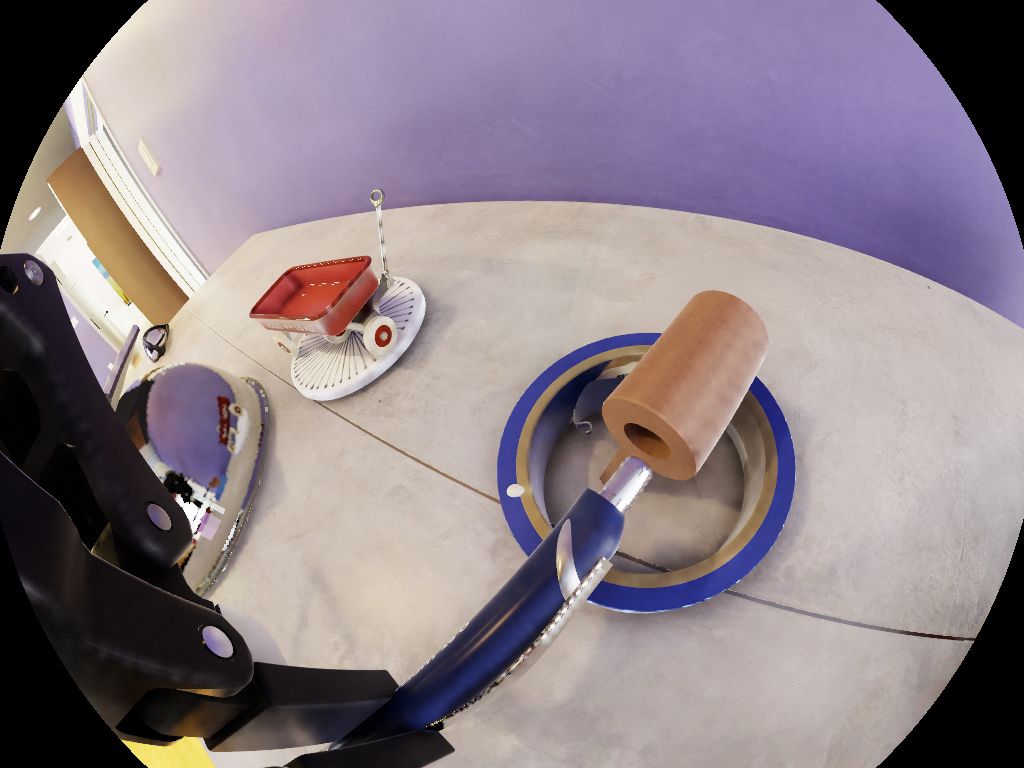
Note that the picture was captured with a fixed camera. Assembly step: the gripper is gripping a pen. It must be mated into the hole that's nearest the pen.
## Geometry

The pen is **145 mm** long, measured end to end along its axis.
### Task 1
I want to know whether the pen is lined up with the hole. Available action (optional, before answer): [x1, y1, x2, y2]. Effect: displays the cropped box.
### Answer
[470, 330, 760, 620]
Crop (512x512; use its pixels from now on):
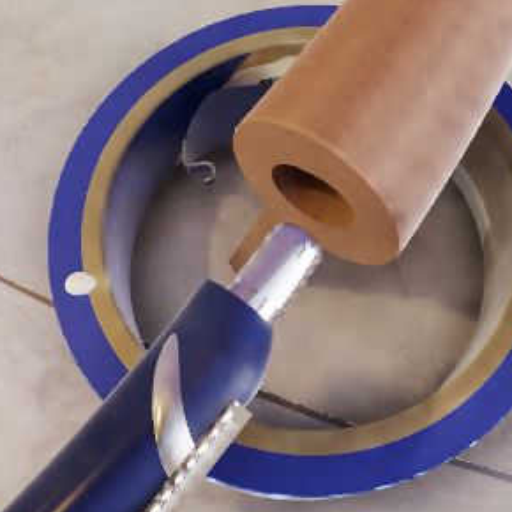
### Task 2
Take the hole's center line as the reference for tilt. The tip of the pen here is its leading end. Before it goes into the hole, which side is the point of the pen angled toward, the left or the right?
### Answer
It's angled toward the left.
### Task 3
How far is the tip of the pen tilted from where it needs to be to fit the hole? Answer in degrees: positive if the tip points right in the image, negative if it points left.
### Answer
-3°
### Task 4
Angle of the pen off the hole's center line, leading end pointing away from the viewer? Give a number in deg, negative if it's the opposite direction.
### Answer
-4
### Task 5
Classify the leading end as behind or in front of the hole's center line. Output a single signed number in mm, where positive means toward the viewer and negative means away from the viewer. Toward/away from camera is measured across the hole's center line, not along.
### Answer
10.1
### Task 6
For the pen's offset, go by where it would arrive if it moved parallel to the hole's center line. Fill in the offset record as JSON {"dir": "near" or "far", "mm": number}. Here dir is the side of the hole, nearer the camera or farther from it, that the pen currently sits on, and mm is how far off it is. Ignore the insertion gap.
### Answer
{"dir": "near", "mm": 10.1}
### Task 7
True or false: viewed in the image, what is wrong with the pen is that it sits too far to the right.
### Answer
True
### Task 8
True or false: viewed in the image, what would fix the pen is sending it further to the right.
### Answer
False
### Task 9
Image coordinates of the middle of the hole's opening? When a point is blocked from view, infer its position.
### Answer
(312, 197)
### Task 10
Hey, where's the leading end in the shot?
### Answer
(304, 233)
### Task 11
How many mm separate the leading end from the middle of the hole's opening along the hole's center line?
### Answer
8.2 mm
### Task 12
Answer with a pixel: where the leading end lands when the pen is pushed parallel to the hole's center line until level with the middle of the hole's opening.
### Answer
(347, 178)
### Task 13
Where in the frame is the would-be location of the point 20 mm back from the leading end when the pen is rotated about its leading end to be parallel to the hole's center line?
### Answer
(178, 380)
